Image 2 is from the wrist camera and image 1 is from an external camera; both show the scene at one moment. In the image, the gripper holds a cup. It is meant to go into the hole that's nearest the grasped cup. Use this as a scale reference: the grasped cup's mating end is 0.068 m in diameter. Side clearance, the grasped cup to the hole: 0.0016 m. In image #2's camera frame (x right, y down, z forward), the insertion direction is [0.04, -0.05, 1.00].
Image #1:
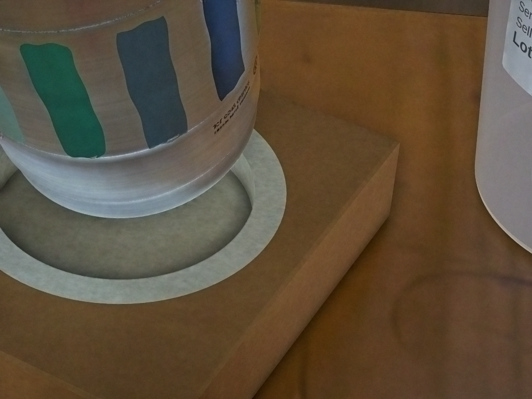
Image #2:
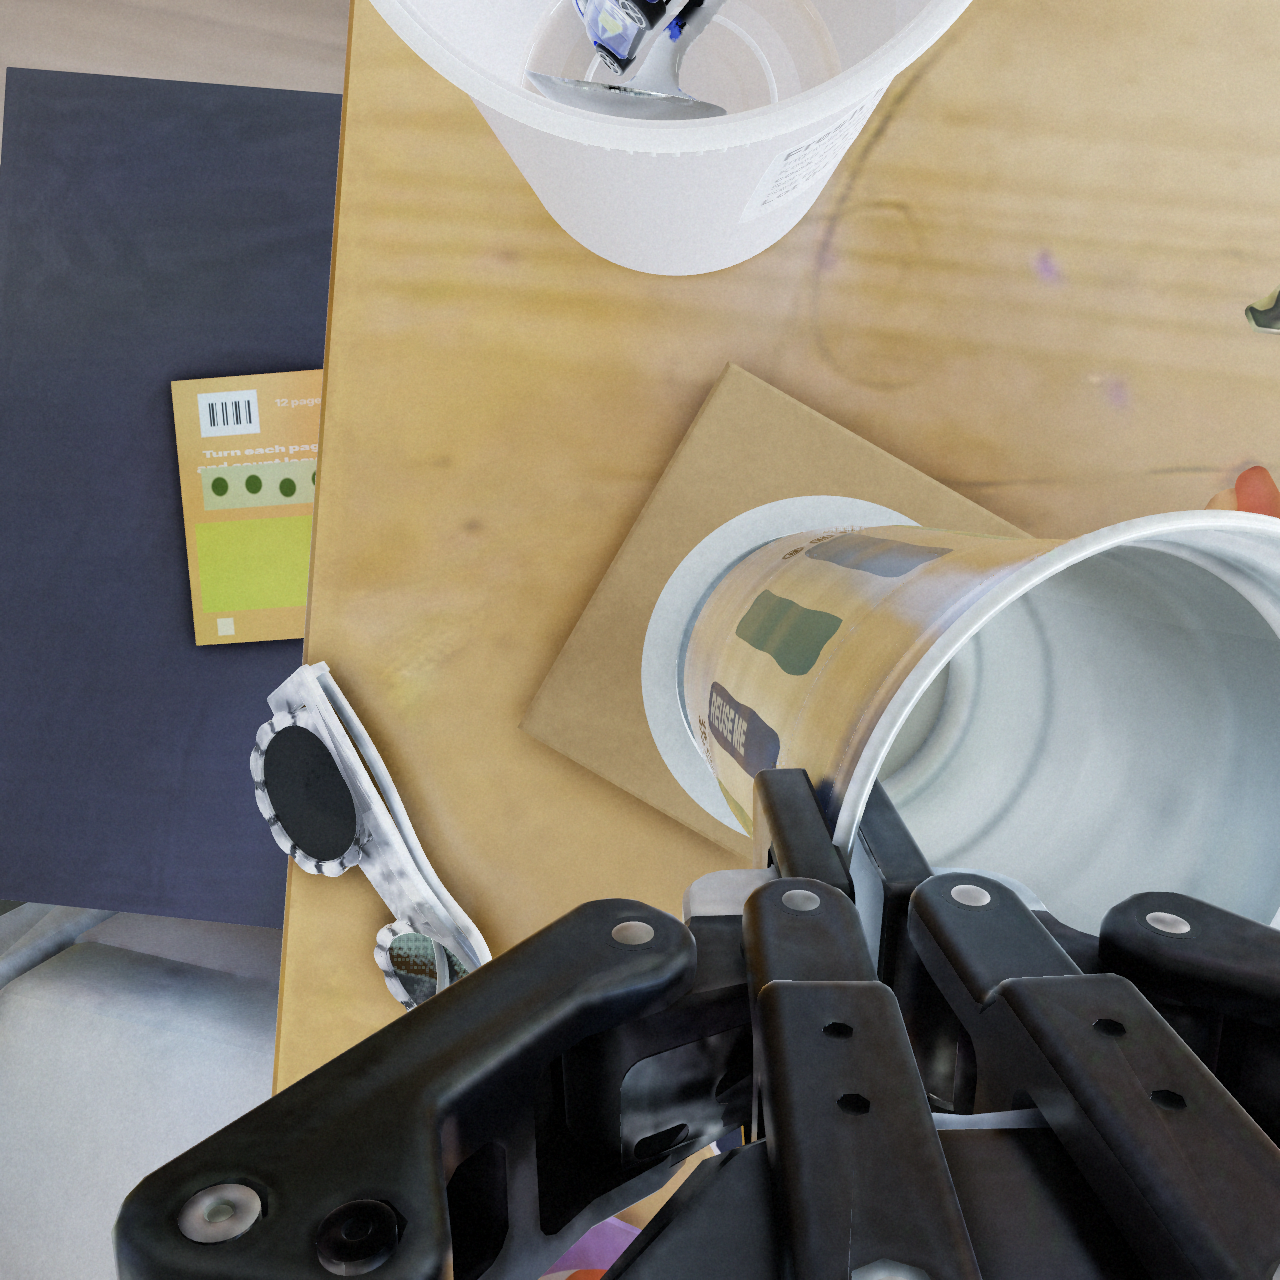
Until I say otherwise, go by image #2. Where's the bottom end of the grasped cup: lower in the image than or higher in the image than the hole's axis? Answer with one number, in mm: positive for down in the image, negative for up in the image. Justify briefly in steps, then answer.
Leading end at (820, 670), hole at (819, 674)
Gap along the axis ≈ 23.1 mm
Pushed straight in, it lands at (809, 663)
Its miss has a component of 10.9 px up in the image
Scale that way ≈ 4.03 px/mm
Offset = 10.9 / 4.03 = 2.7 mm
Final answer: -2.7
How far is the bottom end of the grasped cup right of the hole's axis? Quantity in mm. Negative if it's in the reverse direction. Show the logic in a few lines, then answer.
Leading end at (820, 670), hole at (819, 674)
Gap along the axis ≈ 23.1 mm
Pushed straight in, it lands at (809, 663)
Its miss has a component of 9.9 px left
Scale that way ≈ 4.06 px/mm
Offset = 9.9 / 4.06 = 2.4 mm
Final answer: -2.4
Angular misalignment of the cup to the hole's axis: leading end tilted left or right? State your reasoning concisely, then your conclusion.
Leading end at (820, 670)
50 mm back along its center line: (919, 730)
If it were straight, that would be at (850, 690)
The difference has a component of 71.4 px right
At about 5.36 px/mm, that's 71.4 / 5.36 = 13.3 mm
Its tail end leans asin(13.3 / 50) = 15° that way, so its leading end points left
Final answer: Left
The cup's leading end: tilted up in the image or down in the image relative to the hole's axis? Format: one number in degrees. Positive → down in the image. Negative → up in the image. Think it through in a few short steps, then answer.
Leading end at (820, 670)
50 mm back along its center line: (919, 730)
If it were straight, that would be at (850, 690)
The difference has a component of 40.3 px down in the image
At about 5.3 px/mm, that's 40.3 / 5.3 = 7.6 mm
Its tail end leans asin(7.6 / 50) = 9° that way, so its leading end points up in the image
Final answer: -9
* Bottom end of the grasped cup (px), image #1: (133, 114)
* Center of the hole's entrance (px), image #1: (123, 186)
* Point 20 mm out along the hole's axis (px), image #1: (122, 128)
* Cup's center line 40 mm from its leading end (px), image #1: (104, 16)
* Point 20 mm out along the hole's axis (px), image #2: (829, 681)
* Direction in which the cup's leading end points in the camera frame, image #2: [-0.23, -0.20, 0.95]
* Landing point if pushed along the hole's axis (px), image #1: (133, 180)
